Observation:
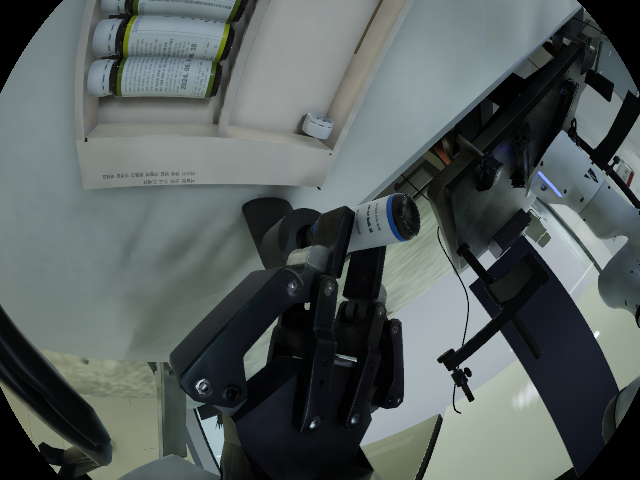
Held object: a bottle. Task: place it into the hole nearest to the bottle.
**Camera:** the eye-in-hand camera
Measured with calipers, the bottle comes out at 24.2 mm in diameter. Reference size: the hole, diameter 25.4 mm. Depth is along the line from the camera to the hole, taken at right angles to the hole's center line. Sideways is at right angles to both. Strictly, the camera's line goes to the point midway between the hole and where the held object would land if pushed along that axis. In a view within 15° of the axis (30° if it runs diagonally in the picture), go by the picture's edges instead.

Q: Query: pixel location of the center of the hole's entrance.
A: [311, 241]
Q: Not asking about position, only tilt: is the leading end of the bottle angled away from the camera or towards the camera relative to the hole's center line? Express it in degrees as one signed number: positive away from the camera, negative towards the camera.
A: -4.9
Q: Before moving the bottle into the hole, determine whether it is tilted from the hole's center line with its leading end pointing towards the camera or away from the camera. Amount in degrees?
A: 4.9° towards
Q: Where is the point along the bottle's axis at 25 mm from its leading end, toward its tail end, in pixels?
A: [343, 232]
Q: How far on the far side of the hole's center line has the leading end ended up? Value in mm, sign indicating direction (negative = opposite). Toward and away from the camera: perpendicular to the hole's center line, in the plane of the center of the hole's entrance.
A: -1.9
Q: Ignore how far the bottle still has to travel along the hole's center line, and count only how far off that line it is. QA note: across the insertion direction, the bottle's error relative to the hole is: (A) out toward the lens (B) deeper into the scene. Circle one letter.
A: A
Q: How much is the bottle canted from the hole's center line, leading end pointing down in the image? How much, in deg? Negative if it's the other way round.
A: -9.2
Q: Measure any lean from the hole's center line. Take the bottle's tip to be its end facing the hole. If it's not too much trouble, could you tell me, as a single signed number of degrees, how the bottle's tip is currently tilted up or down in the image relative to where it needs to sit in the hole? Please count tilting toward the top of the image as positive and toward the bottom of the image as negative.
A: +9.2°
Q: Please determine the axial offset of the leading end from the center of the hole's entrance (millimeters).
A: 8.5
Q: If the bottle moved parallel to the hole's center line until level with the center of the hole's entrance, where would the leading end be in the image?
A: [309, 242]
